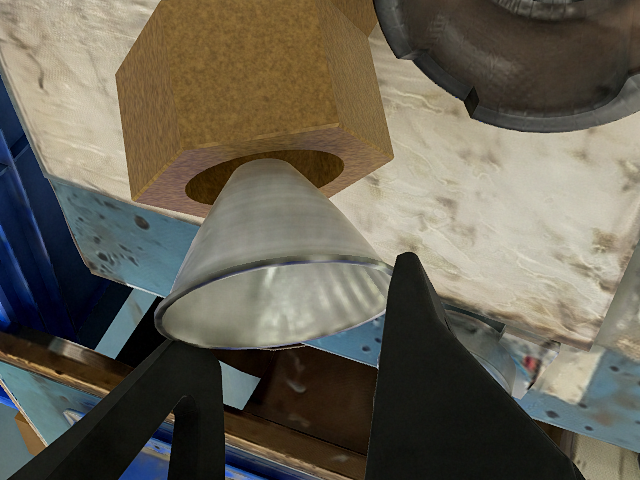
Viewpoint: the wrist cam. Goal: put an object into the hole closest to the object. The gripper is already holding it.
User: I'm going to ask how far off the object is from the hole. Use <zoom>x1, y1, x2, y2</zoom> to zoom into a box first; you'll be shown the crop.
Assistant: <zoom>80, 20, 430, 370</zoom>
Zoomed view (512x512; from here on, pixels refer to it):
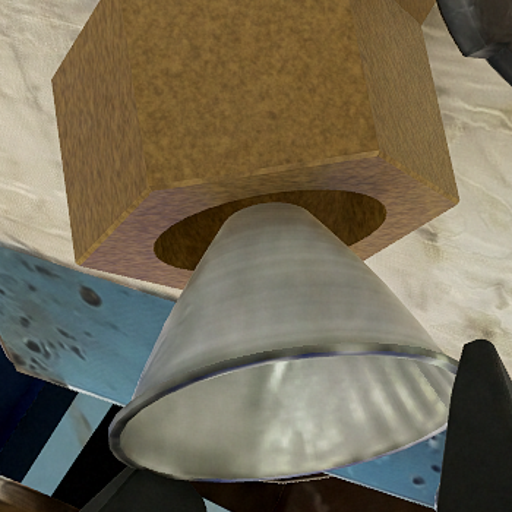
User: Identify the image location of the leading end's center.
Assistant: (267, 227)
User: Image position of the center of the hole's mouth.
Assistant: (271, 234)
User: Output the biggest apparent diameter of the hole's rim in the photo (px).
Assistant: 236
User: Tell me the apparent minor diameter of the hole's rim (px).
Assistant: 74
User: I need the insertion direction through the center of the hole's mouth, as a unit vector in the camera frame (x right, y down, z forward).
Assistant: [-0.18, -0.96, 0.21]
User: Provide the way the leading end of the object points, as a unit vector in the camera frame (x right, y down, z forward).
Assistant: [-0.16, -0.90, 0.41]
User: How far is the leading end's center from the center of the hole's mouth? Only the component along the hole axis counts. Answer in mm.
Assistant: 2.3 mm
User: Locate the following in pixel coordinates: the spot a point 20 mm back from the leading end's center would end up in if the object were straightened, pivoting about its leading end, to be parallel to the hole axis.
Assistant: (291, 358)
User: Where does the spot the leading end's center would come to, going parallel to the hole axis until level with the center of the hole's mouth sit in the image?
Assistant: (265, 212)
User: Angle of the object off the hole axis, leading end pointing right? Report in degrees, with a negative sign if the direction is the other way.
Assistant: +1
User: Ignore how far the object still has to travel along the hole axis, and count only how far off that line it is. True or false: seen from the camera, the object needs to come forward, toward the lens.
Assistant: False
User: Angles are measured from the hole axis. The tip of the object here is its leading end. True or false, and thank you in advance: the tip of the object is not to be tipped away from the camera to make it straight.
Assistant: True
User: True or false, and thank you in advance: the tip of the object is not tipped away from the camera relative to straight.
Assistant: False
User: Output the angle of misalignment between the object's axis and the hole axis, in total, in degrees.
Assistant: 12
